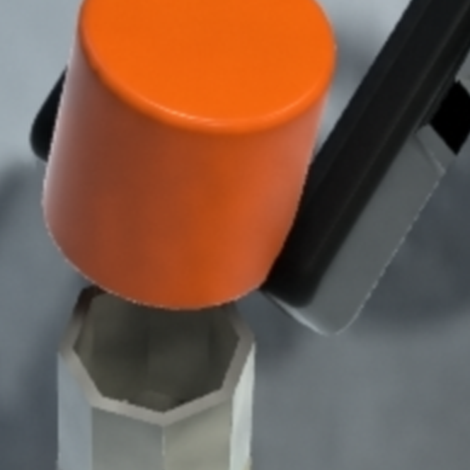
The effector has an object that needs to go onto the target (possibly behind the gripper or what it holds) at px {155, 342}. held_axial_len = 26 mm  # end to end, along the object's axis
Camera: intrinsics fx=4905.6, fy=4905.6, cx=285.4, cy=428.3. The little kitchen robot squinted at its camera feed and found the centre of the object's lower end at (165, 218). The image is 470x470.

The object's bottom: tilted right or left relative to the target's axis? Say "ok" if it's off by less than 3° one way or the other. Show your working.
Bottom at (165, 218)
20 mm back along its center line: (198, 78)
If it were straight, that would be at (168, 95)
The difference has a component of 29.5 px right
At about 10.66 px/mm, that's 29.5 / 10.66 = 2.8 mm
Its rear end leans asin(2.8 / 20) = 8° that way, so its bottom points left
Answer: Left
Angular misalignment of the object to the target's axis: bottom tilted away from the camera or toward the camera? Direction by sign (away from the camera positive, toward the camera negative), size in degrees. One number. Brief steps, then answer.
If it were straight, the object would be seen about 35° from end-on
It's seen about 43° from end-on
Its rear end leans 43 - 35 = 8° away from the camera, so its bottom points toward the camera
Answer: -8
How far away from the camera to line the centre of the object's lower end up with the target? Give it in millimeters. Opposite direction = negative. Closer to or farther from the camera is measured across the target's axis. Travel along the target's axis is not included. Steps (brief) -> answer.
Bottom at (165, 218), target at (155, 342)
Gap along the axis ≈ 8.4 mm
Pushed straight on, it lands at (164, 267)
Its miss has a component of 75.3 px away from the camera
Scale that way ≈ 8.45 px/mm
Offset = 75.3 / 8.45 = 8.9 mm
Answer: -8.9
